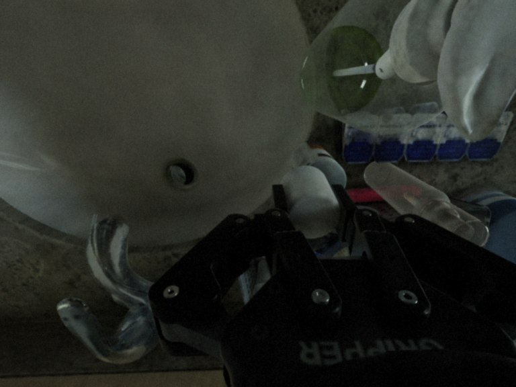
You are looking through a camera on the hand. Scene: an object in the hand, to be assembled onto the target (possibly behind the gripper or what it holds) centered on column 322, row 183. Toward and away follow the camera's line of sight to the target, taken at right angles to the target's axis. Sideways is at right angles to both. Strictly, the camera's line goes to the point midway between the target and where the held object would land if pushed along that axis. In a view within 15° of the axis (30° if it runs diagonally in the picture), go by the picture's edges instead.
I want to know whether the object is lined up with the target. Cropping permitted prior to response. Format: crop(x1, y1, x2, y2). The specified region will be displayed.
crop(210, 120, 350, 260)
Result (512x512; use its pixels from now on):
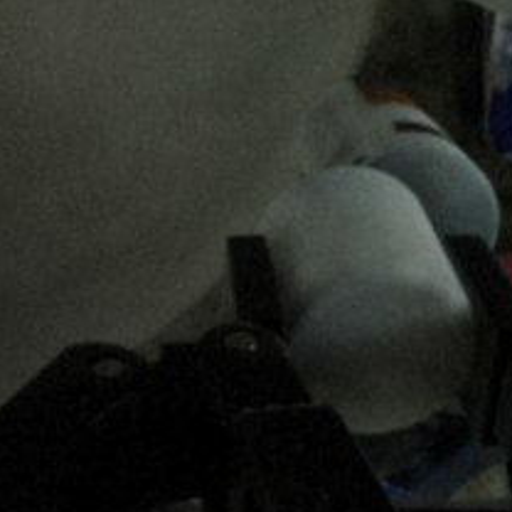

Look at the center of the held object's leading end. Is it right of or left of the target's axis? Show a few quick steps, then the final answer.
Leading end at (340,244), target at (412,230)
Gap along the axis ≈ 4.2 mm
Pushed straight on, it lands at (337,237)
Its miss has a component of 71.1 px left
Scale that way ≈ 5.02 px/mm
Offset = 71.1 / 5.02 = 14.2 mm
Answer: left

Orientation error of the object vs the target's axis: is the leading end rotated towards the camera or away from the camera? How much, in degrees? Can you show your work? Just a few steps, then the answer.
If it were straight, the object would be seen about 22° from end-on
It's seen about 28° from end-on
Its tail end leans 28 - 22 = 6° away from the camera, so its leading end points towards the camera
Answer: towards, 6°

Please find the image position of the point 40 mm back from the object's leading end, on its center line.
(375,357)

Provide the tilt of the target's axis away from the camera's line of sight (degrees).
23°

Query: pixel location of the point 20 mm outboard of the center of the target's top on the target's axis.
(434,267)

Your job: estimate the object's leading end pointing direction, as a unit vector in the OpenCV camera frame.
[0.02, -0.48, 0.88]

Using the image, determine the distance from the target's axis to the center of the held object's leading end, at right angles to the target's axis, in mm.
15.1 mm
